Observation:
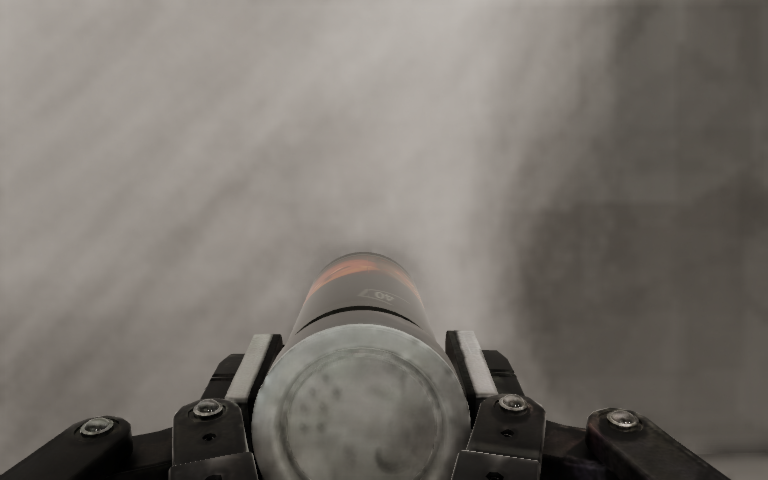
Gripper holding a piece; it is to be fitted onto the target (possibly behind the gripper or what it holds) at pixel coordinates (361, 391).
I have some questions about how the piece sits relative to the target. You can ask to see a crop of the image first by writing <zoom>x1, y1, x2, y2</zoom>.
<zoom>130, 90, 520, 480</zoom>
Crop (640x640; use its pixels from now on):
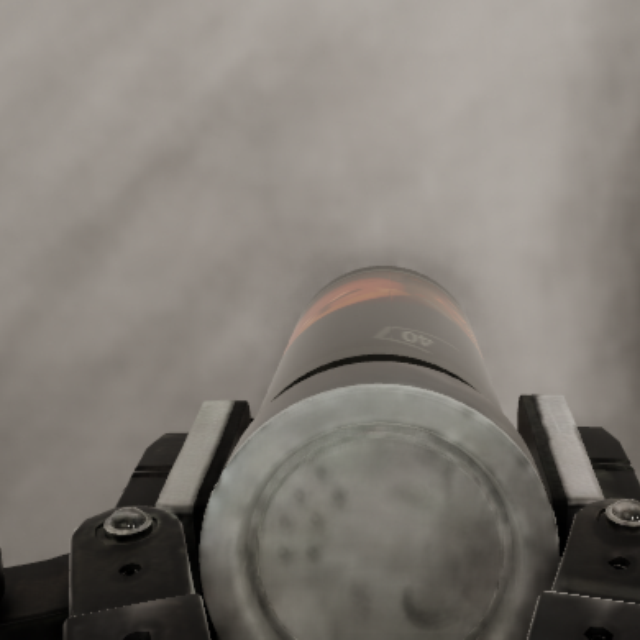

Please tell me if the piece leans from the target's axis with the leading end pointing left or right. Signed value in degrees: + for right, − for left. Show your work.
Leading end at [381, 521]
10 mm back along its center line: [379, 553]
If it were straight, that would be at [380, 555]
The difference has a component of 1.0 px left
At about 8.77 px/mm, that's 1.0 / 8.77 = 0.1 mm
Its tail end leans asin(0.1 / 10) = 1° that way, so its leading end points right
Answer: 1

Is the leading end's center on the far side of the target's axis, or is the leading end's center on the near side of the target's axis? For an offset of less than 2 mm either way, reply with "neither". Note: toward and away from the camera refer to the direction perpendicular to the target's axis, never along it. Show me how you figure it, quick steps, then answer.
Leading end at [381, 521], target at [380, 494]
Gap along the axis ≈ 18.5 mm
Pushed straight on, it lands at [383, 470]
Its miss has a component of 23.5 px to the near side
Scale that way ≈ 6.88 px/mm
Offset = 23.5 / 6.88 = 3.4 mm
Answer: near side

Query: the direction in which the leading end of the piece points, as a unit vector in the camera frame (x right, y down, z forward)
[-0.01, -0.12, 0.99]

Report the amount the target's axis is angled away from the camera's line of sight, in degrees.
21°

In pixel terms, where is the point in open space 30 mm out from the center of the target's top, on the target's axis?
[376, 589]

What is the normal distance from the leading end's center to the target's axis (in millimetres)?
3.4 mm
